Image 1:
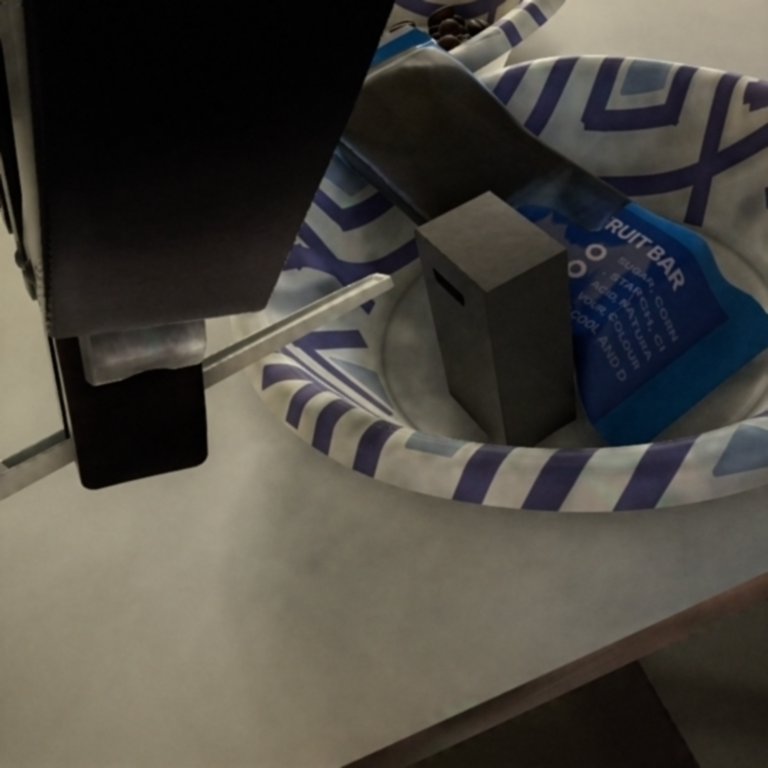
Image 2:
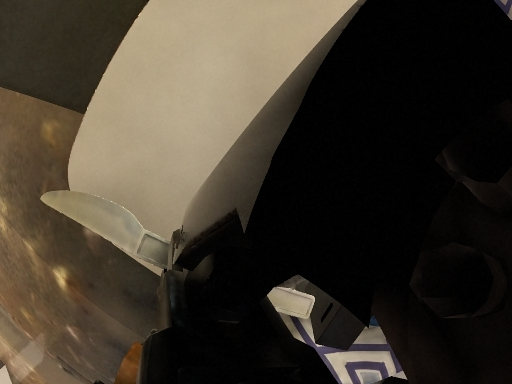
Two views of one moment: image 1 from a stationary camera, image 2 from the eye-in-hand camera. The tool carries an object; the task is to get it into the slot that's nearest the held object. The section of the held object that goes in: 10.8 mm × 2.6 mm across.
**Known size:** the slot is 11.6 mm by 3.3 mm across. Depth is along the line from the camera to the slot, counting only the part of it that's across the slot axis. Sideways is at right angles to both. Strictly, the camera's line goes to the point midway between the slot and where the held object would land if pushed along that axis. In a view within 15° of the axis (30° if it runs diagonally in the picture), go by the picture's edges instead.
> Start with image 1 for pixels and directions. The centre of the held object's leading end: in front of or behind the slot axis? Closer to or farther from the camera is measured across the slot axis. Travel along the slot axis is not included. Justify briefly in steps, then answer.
Image 1: leading end at (385, 279), slot at (448, 287)
Image 2: leading end at (311, 308), slot at (326, 312)
Let g be the gap along the axis, d the offset away from image 1's camera, and s the offset downward in image 1
s ≈ -7.1 mm
In image 1 it looks 9.9 mm out along the axis: 0.95 g + 0.32 d + 0.01 s = 9.9
In image 2 it looks 0.0 mm across the axis (down is positive): -0.99 d + 0.17 s = 0.0
Solving: g = 10.9 mm, d = -1.2 mm
=> in front
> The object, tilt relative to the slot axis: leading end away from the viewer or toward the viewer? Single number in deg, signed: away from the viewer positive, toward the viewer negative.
0
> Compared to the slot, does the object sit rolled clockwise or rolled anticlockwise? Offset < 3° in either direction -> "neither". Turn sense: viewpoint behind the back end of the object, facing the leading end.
anticlockwise
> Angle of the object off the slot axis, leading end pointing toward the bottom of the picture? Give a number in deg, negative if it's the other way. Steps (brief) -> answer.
Leading end at (385, 279)
50 mm back along its center line: (146, 407)
If it were straight, that would be at (144, 404)
The difference has a component of 3.7 px toward the bottom of the picture
At about 5.65 px/mm, that's 3.7 / 5.65 = 0.7 mm
Its back end leans asin(0.7 / 50) = 1° that way, so its leading end points toward the top of the picture
=> -1
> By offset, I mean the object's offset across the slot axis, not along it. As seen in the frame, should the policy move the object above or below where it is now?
Below
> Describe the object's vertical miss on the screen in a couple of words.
Too far up
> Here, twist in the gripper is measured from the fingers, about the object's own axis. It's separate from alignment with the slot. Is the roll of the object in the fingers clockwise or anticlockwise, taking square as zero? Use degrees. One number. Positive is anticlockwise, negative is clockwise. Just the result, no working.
+24
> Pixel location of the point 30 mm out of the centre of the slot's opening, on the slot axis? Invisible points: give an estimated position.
(314, 359)
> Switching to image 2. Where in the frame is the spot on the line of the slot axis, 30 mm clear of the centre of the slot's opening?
(266, 293)
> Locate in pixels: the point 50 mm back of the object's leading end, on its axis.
(198, 268)
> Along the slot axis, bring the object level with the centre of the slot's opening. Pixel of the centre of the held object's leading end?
(333, 314)
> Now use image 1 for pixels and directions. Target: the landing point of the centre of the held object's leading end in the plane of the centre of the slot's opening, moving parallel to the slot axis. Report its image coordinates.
(433, 253)
